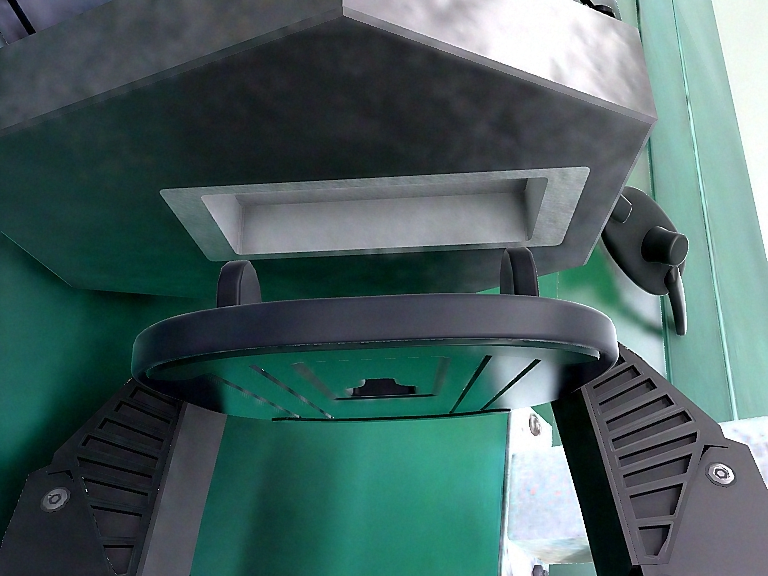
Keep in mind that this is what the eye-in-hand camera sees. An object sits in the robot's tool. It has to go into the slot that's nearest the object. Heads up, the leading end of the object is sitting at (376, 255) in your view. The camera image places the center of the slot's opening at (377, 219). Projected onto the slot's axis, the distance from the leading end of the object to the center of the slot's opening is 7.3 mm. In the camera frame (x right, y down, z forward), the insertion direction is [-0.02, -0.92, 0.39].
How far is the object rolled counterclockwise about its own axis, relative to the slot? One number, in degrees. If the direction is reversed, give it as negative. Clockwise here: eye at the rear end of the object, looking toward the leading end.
-1.4

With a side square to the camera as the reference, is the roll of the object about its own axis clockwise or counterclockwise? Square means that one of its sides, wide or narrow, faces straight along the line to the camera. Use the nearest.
counterclockwise

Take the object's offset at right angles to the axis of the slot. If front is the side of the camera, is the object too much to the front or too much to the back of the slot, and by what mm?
Too much to the back, 2.7 mm.

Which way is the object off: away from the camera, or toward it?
away

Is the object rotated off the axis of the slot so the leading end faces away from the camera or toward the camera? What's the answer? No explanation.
toward

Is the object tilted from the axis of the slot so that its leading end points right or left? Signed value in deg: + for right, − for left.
-1.1
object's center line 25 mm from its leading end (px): (381, 371)
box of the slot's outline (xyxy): [199, 176, 549, 254]
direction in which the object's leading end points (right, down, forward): [-0.04, -0.96, 0.27]
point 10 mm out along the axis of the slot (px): (377, 261)
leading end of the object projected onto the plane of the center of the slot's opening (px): (376, 225)
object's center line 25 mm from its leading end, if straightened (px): (378, 368)
